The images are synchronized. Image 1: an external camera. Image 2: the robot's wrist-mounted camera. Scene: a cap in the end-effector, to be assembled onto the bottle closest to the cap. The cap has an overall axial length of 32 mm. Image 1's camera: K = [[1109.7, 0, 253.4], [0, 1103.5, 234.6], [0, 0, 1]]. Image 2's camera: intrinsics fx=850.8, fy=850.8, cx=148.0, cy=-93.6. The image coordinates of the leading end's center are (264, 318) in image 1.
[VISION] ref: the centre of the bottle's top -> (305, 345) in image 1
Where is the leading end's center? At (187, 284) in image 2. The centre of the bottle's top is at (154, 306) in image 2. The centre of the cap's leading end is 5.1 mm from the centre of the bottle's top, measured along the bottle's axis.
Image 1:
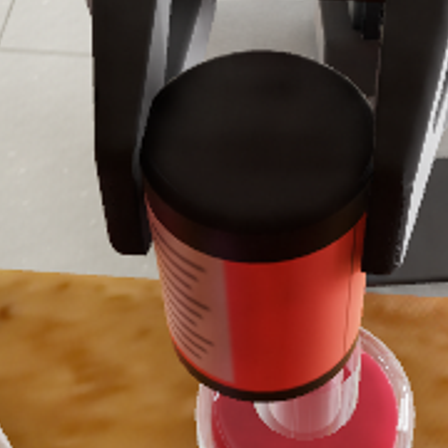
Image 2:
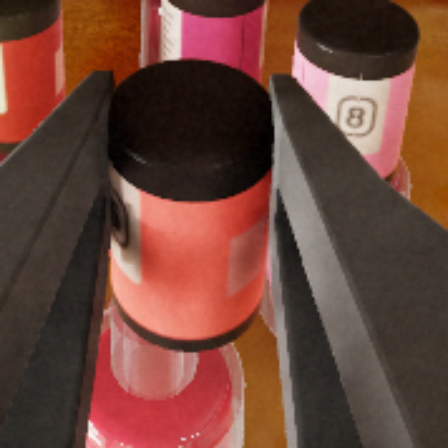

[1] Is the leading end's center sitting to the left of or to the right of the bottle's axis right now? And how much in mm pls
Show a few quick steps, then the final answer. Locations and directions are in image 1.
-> Leading end at (264, 318), bottle at (305, 345)
Gap along the axis ≈ 5.1 mm
Pushed straight on, it lands at (265, 341)
Its miss has a component of 39.9 px to the left
Scale that way ≈ 8.59 px/mm
Offset = 39.9 / 8.59 = 4.6 mm
Answer: Left, 4.6 mm
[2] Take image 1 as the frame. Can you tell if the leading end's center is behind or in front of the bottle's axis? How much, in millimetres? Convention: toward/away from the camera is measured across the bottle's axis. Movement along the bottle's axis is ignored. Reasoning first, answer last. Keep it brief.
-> Image 1: leading end at (264, 318), bottle at (305, 345)
Image 2: leading end at (187, 284), bottle at (154, 306)
Let g be the gap along the axis, d the offset away from image 1's camera, and s the offset to the right in image 1
s ≈ -4.6 mm
In image 1 it looks 3.1 mm out along the axis: 0.51 g + 0.86 d + 0.03 s = 3.1
In image 2 it looks 2.9 mm out along the axis: 0.64 g - 0.77 d - 0.05 s = 2.9
Solving: g = 5.1 mm, d = 0.8 mm
Answer: Behind, 0.8 mm
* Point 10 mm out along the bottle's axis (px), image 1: (305, 299)
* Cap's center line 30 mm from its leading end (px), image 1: (258, 142)
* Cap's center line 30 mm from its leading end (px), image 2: (191, 117)
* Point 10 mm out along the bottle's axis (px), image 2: (154, 256)
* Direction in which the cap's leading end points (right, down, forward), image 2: [0.00, 0.90, 0.43]
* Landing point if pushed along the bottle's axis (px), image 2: (186, 309)
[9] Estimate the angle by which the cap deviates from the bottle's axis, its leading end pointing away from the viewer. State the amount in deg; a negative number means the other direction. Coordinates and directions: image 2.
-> 1
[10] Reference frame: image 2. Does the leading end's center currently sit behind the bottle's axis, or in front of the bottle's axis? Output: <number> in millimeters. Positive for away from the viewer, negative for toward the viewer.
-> -0.3
